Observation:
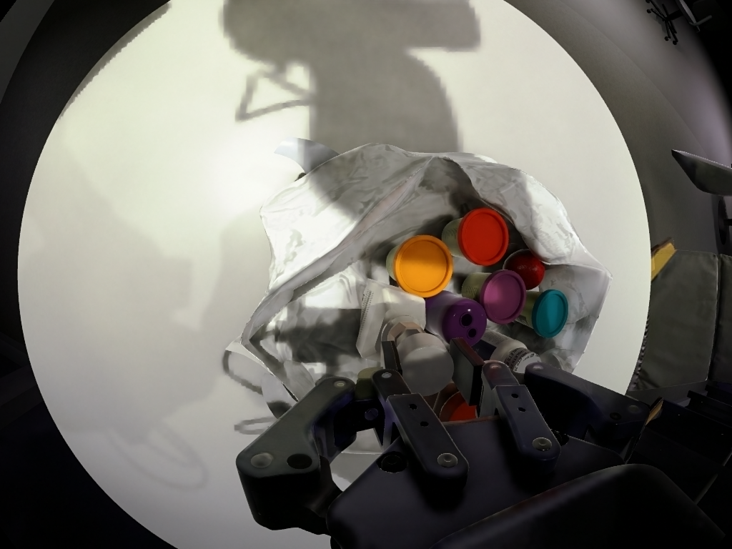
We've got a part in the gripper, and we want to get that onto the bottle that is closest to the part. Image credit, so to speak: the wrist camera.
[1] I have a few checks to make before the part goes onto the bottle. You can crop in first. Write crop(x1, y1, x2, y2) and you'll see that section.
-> crop(350, 310, 450, 410)
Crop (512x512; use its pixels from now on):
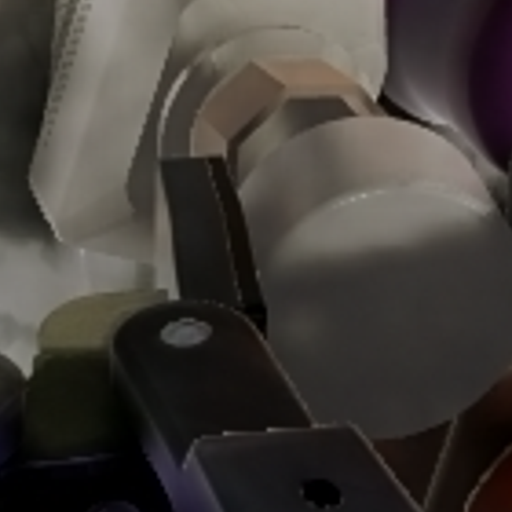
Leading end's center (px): (357, 244)
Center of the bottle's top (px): (316, 178)
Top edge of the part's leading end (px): (365, 116)
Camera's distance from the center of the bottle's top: 19.2 cm
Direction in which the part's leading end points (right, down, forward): [-0.02, -0.16, 0.99]
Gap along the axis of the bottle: 20 mm
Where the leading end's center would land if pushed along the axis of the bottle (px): (300, 190)
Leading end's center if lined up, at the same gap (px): (375, 231)
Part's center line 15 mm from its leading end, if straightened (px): (409, 292)

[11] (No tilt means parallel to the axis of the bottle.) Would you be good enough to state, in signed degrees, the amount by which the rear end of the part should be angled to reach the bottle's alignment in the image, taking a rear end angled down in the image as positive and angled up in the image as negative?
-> -5°

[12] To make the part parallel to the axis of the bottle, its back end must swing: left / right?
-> Right

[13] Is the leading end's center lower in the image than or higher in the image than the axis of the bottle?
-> Lower
